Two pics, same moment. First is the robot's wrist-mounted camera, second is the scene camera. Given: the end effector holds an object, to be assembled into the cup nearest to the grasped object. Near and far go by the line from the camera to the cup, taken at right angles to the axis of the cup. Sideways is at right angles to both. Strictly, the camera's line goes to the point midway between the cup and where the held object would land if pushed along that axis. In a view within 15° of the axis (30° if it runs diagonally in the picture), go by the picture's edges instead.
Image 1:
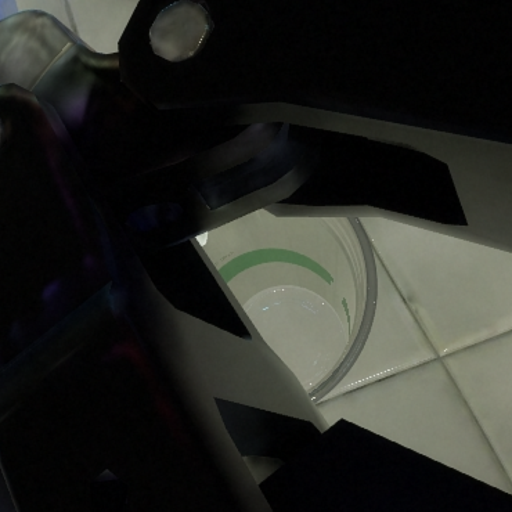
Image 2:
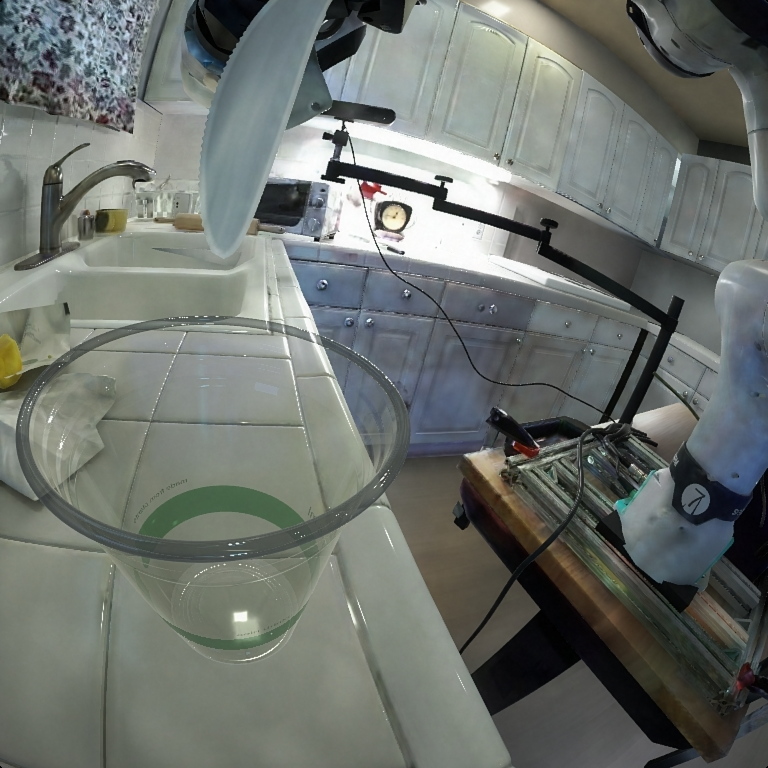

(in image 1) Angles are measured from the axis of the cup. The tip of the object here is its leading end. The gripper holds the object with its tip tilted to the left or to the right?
The tip is tilted to the right.
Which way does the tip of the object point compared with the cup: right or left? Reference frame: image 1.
Right
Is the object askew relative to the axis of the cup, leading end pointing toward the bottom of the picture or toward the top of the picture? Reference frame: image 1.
Up
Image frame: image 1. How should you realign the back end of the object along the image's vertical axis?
Tilt it up
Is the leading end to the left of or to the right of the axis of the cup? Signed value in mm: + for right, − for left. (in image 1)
-1.7
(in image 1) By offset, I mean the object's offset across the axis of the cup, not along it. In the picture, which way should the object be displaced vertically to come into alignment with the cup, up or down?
Down
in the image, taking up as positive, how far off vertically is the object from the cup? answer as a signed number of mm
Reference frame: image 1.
+1.7 mm
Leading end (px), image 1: (200, 246)
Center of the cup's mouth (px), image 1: (230, 277)
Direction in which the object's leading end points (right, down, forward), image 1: [0.44, 0.33, 0.84]
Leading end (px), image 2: (220, 257)
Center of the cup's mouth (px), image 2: (211, 381)
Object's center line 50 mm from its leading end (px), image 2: (292, 34)
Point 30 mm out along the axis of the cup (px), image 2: (216, 251)
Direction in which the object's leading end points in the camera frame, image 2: [-0.28, 0.90, 0.33]
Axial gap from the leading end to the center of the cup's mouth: 29.2 mm
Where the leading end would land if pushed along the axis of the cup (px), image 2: (215, 386)
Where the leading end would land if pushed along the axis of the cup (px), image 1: (225, 273)
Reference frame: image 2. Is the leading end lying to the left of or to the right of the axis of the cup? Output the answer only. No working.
Right
